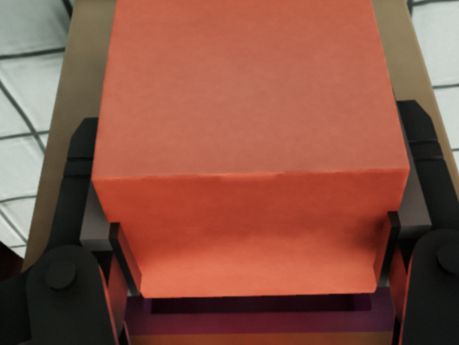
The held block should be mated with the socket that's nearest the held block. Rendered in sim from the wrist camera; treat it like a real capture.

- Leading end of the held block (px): [253, 200]
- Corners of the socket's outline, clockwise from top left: [154, 136], [342, 134], [373, 311], [142, 314]
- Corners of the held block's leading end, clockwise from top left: [155, 126], [346, 116], [376, 293], [142, 302]
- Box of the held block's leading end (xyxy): [142, 116, 376, 302]
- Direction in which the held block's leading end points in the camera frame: [0.09, 0.64, 0.77]
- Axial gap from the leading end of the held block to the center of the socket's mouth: 5.8 mm
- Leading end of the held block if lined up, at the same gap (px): [253, 202]
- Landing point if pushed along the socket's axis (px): [252, 212]
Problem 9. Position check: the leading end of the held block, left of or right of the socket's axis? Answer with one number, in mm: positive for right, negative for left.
-0.1
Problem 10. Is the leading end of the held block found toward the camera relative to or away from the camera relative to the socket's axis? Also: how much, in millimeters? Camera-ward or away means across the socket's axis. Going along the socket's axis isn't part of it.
Away, 0.6 mm
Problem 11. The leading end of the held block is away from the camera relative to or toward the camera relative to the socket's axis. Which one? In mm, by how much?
Away, 0.6 mm
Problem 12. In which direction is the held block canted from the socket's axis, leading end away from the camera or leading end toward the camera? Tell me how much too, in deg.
Away, 1 deg
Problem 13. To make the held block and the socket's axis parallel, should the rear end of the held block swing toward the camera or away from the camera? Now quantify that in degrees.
Away, 1 deg
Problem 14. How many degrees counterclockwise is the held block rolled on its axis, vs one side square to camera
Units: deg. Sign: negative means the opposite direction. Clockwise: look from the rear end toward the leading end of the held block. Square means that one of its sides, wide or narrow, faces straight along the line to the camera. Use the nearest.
-2
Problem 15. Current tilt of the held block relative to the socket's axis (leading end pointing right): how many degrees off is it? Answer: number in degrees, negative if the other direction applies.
+5
